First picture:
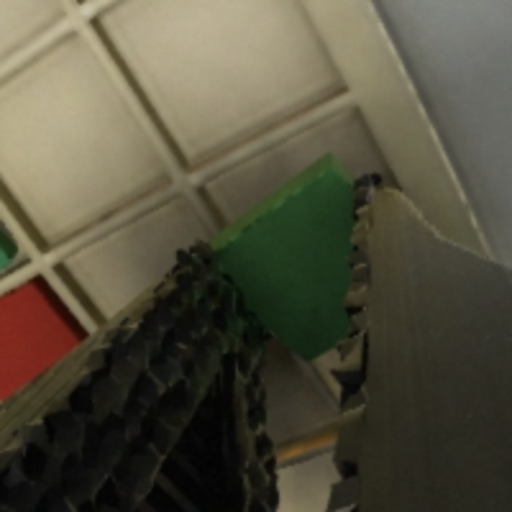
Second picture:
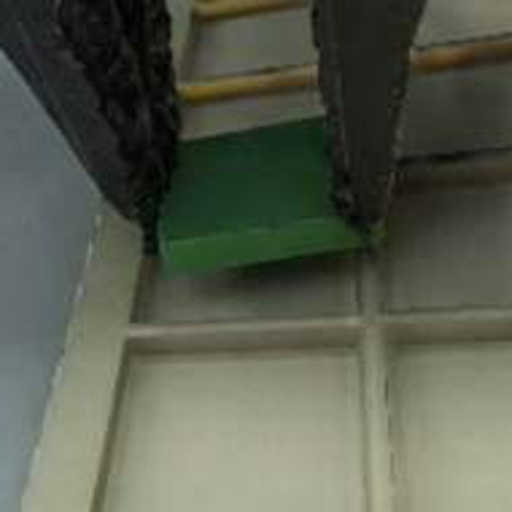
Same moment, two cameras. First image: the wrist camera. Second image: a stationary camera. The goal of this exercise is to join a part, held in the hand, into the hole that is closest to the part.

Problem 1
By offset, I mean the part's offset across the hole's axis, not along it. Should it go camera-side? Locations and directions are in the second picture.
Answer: Yes.

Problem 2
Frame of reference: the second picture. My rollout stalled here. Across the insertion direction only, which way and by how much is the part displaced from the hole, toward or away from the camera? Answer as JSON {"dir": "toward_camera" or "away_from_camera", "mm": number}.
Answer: {"dir": "away_from_camera", "mm": 3.3}

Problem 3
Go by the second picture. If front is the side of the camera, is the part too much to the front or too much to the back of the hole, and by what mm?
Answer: Too much to the back, 3.3 mm.

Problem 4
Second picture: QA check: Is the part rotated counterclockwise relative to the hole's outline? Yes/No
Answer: Yes

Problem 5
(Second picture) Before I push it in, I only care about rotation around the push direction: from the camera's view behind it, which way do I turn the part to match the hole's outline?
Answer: Clockwise

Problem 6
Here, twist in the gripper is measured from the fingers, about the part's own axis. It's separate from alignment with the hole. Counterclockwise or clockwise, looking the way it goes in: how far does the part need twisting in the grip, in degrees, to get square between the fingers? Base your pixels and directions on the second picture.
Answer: clockwise, 18 degrees

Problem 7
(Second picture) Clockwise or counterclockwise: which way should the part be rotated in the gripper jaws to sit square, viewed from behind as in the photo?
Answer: Clockwise

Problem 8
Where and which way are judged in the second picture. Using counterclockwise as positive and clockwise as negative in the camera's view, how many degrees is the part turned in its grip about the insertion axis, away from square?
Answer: +18°

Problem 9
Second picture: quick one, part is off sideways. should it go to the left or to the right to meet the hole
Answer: to the left

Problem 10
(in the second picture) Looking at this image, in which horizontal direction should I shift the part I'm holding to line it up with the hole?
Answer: To the left.

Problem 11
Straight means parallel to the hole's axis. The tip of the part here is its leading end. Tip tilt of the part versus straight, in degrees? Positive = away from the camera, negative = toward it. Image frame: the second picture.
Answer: -5°

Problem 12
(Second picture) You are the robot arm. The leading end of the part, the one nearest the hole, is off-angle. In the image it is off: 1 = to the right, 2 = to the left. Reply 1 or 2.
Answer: 2

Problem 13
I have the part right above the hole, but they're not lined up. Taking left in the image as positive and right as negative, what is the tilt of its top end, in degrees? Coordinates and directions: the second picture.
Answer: -3°
